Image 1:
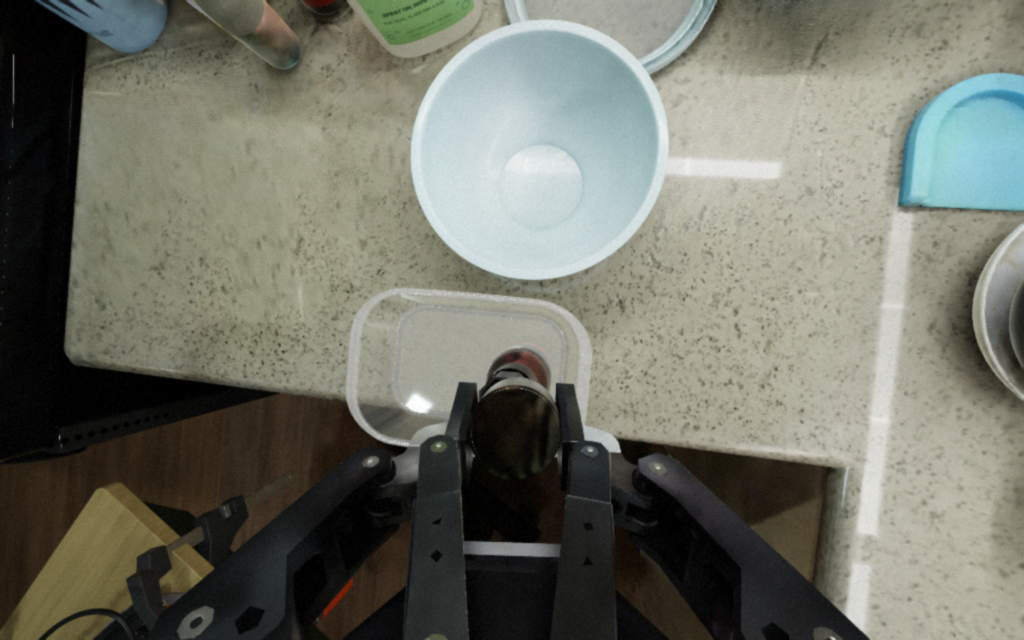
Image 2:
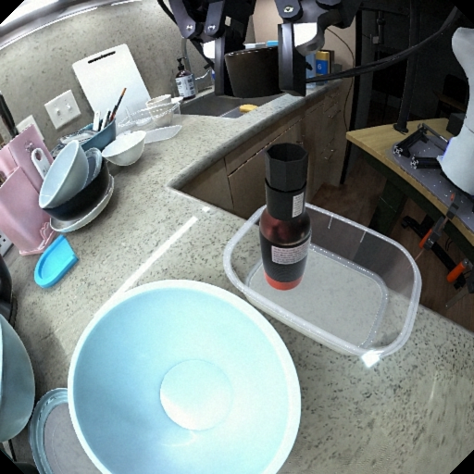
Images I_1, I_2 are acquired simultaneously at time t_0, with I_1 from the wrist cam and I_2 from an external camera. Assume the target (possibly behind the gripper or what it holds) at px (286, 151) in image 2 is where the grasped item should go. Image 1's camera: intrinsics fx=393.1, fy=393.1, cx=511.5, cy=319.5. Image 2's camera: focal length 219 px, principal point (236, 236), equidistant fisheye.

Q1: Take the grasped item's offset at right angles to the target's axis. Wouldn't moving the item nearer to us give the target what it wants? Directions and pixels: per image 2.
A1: Yes
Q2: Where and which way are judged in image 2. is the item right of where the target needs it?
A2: no
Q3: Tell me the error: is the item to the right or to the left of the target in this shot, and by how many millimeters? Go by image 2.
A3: To the left, 12.0 millimeters
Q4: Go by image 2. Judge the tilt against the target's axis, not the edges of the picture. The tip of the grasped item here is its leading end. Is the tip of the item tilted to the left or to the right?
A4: The tip is tilted to the right.
